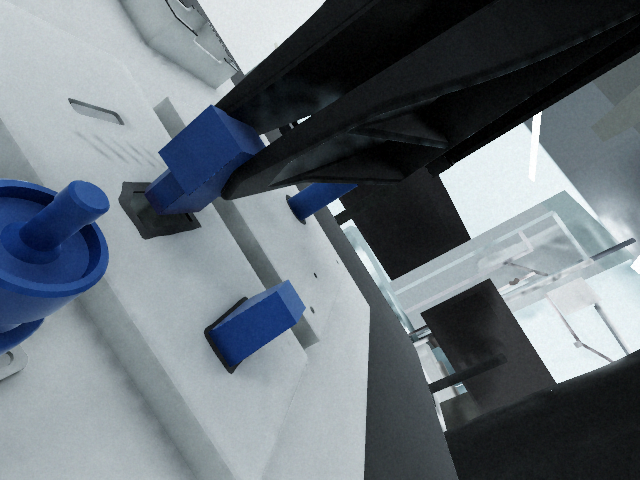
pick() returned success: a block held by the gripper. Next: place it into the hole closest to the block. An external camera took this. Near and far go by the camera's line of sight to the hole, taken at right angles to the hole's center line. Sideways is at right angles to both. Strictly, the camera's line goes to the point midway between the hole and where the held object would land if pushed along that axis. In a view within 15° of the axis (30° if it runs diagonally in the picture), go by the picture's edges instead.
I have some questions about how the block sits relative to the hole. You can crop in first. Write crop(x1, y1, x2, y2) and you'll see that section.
crop(90, 70, 300, 280)
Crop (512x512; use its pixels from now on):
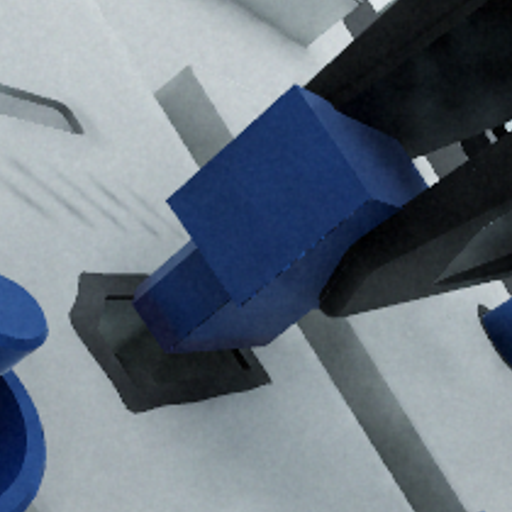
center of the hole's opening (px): (174,336)
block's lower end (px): (200,319)
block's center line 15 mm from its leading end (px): (301,235)
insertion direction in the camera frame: [-0.84, 0.50, 0.23]
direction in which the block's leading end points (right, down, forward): [-0.80, 0.54, 0.24]
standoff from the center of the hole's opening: 2 mm
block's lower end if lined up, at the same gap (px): (186,327)
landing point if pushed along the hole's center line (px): (188,328)
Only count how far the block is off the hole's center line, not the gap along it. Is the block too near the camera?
No
